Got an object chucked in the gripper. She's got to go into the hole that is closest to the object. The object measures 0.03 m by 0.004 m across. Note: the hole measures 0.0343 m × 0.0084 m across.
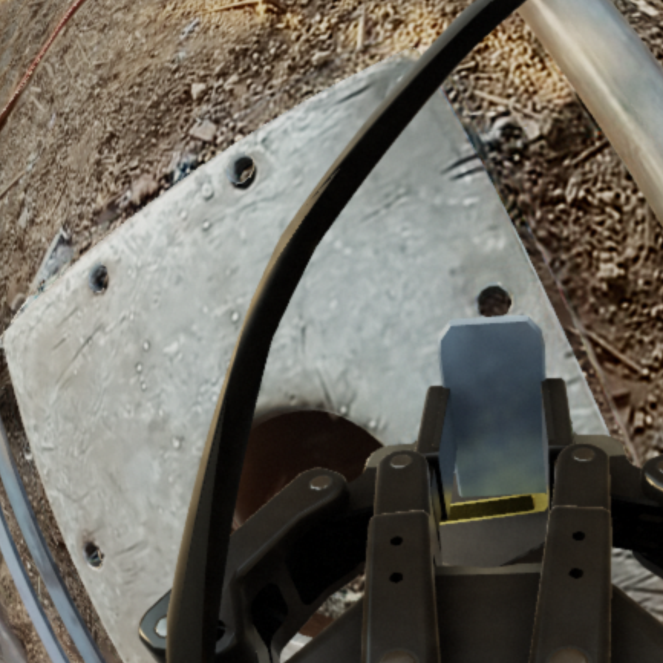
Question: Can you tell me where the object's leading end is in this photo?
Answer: (503, 491)

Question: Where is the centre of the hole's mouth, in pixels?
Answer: (485, 508)

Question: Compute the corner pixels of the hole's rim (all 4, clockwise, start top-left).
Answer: (438, 507), (534, 494), (535, 510), (435, 523)

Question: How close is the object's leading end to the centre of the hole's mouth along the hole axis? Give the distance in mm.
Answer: 5.7 mm

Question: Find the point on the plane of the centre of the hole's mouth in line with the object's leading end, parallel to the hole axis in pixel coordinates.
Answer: (506, 503)

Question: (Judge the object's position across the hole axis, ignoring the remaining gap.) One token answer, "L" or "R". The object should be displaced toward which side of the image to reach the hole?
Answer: L

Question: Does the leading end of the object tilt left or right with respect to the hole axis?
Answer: left

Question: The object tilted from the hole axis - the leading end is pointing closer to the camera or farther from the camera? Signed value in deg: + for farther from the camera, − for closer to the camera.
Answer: 6

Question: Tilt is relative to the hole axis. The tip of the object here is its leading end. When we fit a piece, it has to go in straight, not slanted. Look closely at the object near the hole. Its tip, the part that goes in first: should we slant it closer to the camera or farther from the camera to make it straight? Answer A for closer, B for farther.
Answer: A

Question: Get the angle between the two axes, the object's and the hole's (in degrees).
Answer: 8
